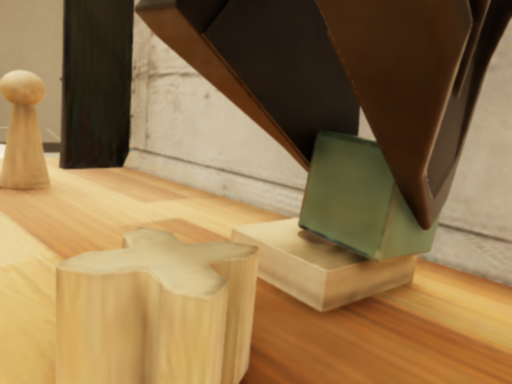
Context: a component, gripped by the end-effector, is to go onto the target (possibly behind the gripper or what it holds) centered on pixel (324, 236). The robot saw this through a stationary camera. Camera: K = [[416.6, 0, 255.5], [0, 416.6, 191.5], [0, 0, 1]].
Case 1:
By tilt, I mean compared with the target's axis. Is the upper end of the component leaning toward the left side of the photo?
No
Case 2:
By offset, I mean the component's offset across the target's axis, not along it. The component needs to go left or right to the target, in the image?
Left
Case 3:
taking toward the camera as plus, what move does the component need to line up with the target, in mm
-7 mm
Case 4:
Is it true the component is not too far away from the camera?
Yes
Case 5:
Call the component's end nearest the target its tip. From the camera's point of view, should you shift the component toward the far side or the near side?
The far side
